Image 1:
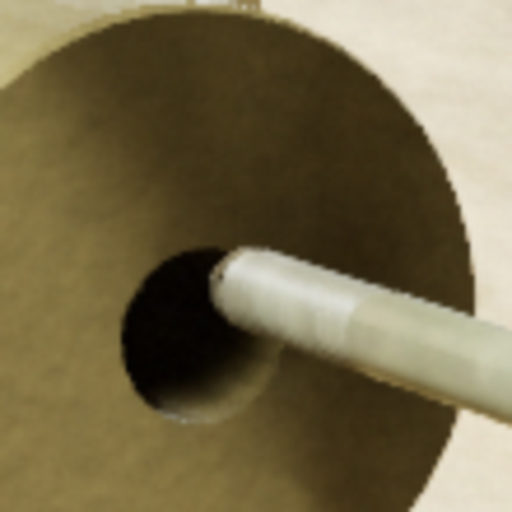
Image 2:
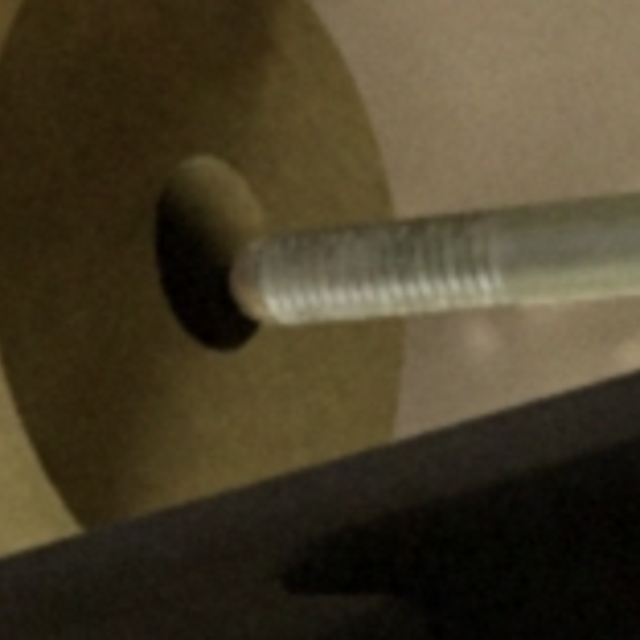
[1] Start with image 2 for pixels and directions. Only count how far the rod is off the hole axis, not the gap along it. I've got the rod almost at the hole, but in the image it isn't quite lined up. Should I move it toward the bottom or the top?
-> top
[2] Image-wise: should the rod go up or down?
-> Up
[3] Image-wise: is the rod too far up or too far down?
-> Too far down
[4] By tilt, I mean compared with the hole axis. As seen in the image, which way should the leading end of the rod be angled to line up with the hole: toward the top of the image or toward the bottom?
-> bottom
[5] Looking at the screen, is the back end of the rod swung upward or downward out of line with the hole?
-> downward
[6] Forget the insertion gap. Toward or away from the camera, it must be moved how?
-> Away from the camera
